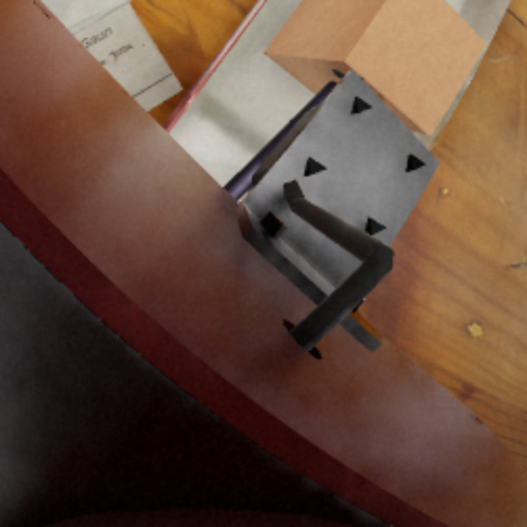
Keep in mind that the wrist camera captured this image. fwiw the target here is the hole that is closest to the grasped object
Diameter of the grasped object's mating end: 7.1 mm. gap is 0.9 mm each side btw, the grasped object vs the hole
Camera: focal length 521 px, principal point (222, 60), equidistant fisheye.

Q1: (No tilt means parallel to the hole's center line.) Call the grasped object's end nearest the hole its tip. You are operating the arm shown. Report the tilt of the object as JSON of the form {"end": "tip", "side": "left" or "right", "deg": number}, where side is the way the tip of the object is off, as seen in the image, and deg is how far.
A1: {"end": "tip", "side": "right", "deg": 8}
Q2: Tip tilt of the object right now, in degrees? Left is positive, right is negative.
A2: -8°
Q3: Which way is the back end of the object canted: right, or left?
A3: It's canted left.
